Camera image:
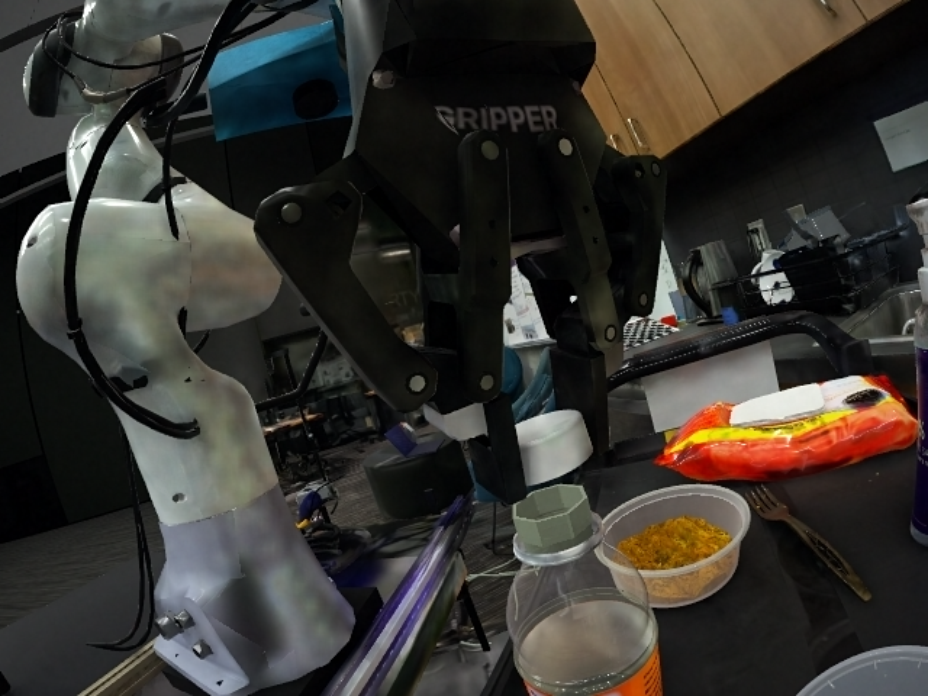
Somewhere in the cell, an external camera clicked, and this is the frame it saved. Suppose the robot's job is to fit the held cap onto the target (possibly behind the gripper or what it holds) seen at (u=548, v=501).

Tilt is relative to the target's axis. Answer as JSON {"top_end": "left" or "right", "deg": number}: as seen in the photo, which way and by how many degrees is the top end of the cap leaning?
{"top_end": "left", "deg": 4}

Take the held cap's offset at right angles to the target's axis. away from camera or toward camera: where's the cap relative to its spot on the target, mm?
toward camera, 2.6 mm

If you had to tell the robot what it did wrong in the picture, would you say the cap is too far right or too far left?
I'd say it's too far right.

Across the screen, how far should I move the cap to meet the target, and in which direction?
2.3 mm to the left

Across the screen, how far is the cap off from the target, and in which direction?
2.3 mm to the right
